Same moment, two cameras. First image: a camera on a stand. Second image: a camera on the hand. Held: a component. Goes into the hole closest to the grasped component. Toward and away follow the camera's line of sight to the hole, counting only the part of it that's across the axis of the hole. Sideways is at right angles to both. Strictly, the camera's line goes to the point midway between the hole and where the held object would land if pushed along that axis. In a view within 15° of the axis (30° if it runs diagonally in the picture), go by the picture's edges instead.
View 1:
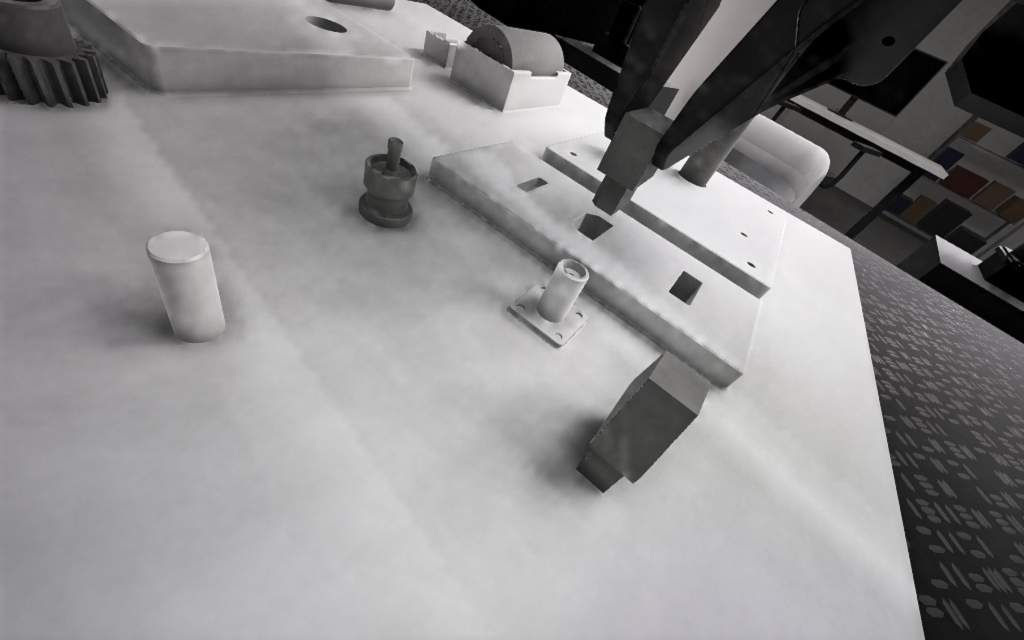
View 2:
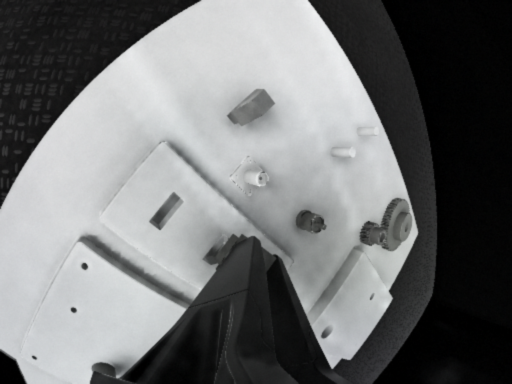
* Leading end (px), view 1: (609, 202)
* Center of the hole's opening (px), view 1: (592, 224)
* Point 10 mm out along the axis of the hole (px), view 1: (605, 199)
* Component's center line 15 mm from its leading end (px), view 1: (634, 158)
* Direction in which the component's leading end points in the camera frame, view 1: [-0.32, 0.67, 0.67]
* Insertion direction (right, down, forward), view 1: [-0.33, 0.68, 0.66]
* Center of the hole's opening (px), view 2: (219, 251)
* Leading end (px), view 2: (228, 250)
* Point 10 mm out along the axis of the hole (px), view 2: (225, 258)
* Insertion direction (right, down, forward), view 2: [-0.49, -0.15, 0.86]
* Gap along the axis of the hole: 11.6 mm
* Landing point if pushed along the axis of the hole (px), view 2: (220, 242)
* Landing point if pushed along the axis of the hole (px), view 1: (593, 232)
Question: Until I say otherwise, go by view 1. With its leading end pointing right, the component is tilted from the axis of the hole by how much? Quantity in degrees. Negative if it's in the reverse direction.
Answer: 0.1
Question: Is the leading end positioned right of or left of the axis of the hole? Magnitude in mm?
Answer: 1.6 mm right
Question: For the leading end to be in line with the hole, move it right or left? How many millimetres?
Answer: 1.6 mm left
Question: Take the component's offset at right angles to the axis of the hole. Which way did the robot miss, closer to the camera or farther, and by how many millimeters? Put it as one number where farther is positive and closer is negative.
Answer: -4.9 mm
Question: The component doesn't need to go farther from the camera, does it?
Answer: Yes, it does.
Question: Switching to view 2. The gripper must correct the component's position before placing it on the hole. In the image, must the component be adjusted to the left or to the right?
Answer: To the left
